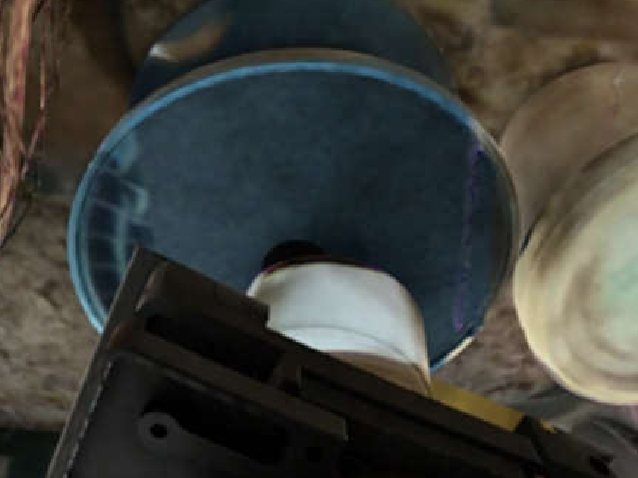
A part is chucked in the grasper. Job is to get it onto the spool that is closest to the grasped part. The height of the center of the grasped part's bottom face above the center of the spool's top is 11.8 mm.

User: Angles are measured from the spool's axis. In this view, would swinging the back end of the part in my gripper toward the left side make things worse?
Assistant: Yes

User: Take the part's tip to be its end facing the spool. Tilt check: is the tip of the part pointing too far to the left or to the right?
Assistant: right

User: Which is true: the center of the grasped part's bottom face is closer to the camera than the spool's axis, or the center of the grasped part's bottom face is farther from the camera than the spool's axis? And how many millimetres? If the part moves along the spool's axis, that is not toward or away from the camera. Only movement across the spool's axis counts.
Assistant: Farther, 13.2 mm

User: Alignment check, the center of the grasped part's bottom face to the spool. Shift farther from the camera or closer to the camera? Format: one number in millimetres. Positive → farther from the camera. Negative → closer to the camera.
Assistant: -13.2

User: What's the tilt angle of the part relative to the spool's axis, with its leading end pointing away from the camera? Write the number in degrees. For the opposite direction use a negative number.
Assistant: +3

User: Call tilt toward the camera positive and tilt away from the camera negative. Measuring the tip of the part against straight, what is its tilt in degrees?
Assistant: -3°
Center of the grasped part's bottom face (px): x=331, y=326
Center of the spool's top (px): x=297, y=267
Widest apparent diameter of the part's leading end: 184 px
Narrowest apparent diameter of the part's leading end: 131 px
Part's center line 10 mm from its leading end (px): x=326, y=350
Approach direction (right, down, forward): [-0.10, -0.62, 0.78]
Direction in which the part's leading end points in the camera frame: [0.13, -0.59, 0.80]
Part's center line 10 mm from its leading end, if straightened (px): x=334, y=351
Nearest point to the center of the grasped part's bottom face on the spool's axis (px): x=300, y=295
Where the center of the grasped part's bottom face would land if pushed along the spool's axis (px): x=328, y=298
